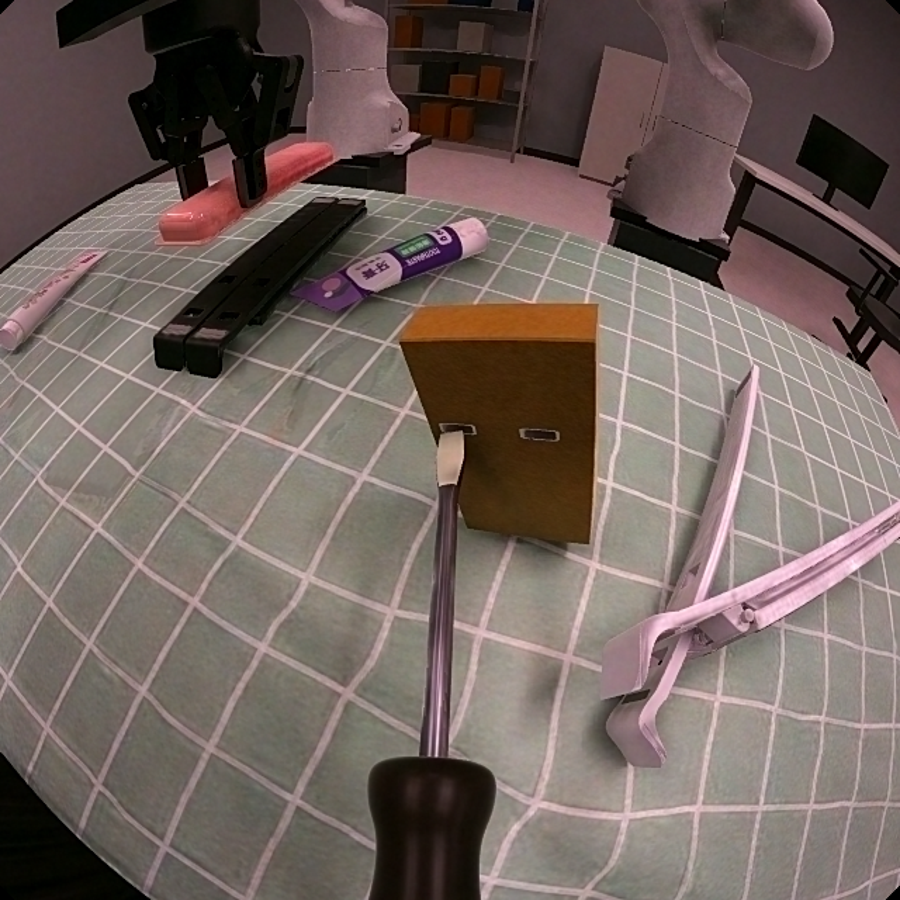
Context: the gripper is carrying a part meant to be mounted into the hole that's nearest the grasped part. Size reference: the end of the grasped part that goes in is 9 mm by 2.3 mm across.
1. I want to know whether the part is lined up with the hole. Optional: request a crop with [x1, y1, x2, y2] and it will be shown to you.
[370, 350, 520, 500]
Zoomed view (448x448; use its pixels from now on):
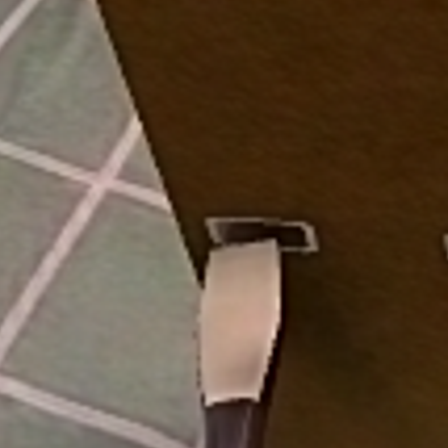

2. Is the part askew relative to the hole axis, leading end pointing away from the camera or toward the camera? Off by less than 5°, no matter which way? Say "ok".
away

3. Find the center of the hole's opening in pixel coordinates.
(261, 234)

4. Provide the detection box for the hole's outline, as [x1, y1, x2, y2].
[213, 219, 310, 250]

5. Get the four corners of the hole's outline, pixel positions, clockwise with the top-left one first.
(213, 219), (303, 224), (310, 250), (221, 243)

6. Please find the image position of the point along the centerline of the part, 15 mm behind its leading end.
(239, 339)

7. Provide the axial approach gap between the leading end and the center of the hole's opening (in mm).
2.3

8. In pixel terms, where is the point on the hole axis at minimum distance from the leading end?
(255, 248)

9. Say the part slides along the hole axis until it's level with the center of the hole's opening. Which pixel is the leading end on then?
(250, 233)

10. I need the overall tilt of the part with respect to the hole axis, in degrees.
18
